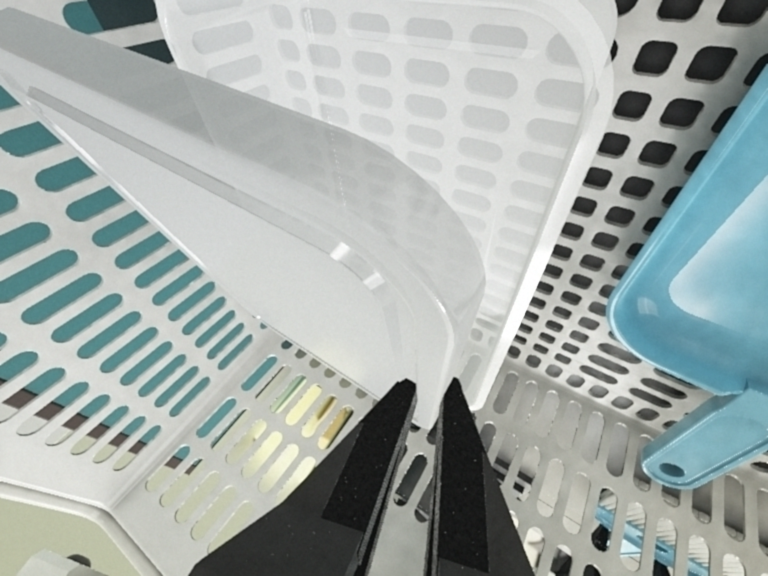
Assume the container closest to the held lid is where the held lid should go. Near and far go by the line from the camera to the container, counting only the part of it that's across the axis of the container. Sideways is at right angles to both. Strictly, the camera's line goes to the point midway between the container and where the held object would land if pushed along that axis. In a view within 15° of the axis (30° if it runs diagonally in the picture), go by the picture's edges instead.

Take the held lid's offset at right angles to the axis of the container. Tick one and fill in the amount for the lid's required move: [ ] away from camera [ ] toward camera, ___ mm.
Toward camera, 15.6 mm
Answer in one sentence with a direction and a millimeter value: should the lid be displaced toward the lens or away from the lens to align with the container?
It should be displaced 15.6 mm toward the lens.
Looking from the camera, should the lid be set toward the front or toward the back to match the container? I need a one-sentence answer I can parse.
It should be set toward the front.
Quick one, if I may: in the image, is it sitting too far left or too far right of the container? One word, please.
left
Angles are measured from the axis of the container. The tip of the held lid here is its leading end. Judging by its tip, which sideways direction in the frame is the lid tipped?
Left
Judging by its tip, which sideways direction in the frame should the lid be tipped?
Right
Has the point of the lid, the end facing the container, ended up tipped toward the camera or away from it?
Toward the camera
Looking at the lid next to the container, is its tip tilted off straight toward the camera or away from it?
Its tip is tilted off toward the camera.
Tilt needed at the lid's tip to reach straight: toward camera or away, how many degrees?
Away, 9°
